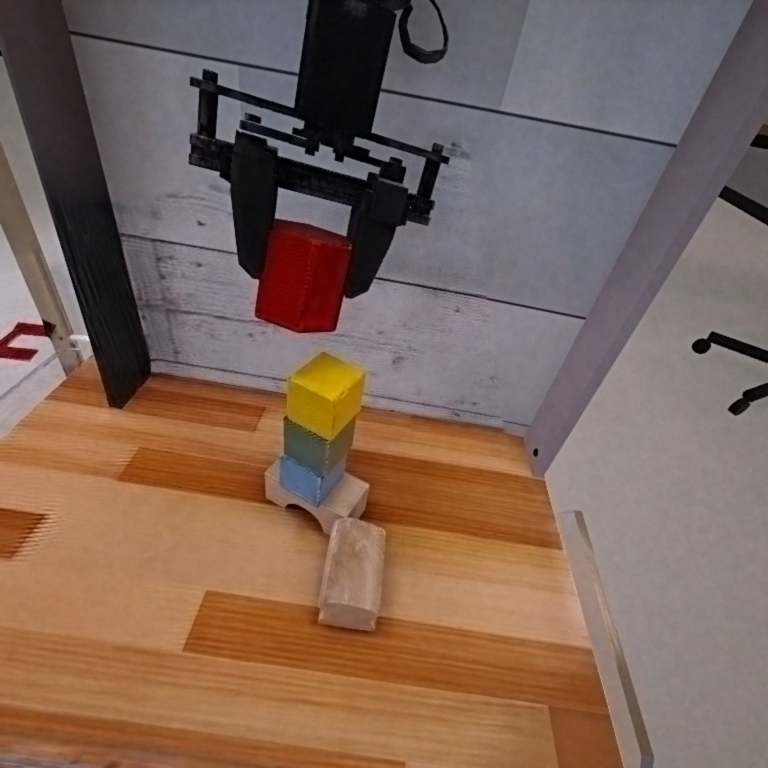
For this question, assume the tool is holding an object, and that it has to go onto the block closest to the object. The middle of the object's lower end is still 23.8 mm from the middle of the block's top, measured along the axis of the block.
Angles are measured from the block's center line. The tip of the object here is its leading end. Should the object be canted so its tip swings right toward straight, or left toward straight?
Right
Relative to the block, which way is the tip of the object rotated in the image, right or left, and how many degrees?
Left, 8 degrees
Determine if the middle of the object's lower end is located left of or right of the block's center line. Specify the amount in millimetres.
17.2 mm left
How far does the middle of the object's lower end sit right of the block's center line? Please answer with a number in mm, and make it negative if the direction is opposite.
-17.2
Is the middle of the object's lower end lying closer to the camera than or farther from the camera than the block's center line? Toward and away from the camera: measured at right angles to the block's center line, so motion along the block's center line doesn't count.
Farther
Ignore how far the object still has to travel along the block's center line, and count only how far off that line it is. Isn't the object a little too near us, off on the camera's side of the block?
No
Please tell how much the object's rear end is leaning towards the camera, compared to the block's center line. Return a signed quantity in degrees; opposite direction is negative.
-13
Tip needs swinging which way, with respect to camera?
Away from the camera.
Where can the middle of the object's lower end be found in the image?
[295, 317]
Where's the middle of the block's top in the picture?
[328, 373]
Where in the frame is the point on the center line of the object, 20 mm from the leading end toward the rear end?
[302, 277]
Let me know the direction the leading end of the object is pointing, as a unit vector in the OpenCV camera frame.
[-0.26, 0.87, 0.42]
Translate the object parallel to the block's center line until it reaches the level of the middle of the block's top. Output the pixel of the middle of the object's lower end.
[294, 356]
